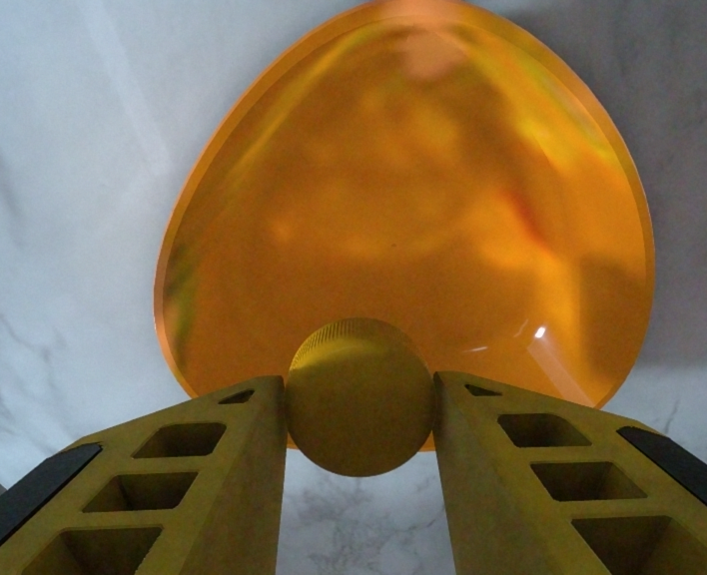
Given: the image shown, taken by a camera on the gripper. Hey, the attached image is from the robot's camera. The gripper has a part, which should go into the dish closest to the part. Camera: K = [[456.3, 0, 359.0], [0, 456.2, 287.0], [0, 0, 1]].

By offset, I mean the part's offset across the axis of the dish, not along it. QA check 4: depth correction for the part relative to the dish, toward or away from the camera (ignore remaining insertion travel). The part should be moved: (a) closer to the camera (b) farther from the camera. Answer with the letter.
a
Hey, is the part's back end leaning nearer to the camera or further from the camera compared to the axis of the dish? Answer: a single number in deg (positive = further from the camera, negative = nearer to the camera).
-23
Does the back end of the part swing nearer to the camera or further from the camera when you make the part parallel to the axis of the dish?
Further
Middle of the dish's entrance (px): [413, 317]
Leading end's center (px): [359, 385]
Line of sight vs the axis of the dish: 39°
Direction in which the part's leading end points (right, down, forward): [-0.02, -0.19, 0.98]
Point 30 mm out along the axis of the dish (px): [435, 434]
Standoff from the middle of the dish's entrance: 8 mm
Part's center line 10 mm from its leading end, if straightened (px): [360, 423]
